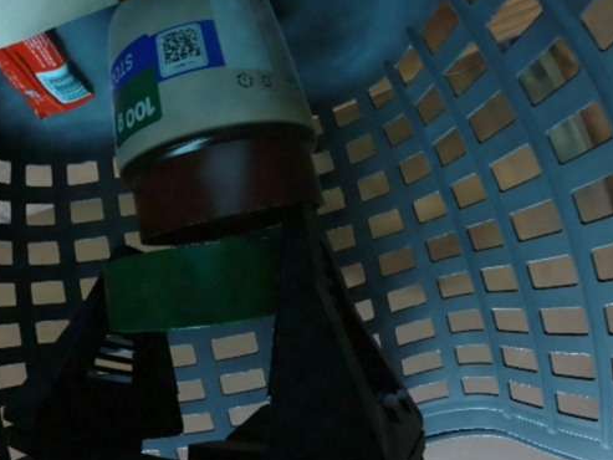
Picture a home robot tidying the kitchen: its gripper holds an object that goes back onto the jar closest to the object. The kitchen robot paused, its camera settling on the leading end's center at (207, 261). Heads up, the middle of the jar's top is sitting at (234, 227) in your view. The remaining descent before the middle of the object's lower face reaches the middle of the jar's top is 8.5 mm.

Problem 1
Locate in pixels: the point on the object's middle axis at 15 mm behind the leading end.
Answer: (213, 305)
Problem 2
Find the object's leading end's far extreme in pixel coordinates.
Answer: (212, 271)
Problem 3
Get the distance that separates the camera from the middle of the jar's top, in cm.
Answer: 12.0 cm
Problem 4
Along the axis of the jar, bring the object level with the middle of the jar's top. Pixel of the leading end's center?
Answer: (201, 236)
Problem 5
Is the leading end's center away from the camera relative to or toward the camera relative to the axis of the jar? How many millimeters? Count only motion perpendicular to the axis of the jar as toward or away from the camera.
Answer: Hard to tell from this view: probably between 3.0 mm toward and 11.0 mm away. A closer look or another angle would help.
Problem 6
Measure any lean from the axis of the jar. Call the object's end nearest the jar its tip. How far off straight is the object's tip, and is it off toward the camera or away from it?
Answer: 6°, away from the camera
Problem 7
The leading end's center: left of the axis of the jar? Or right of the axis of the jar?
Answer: left
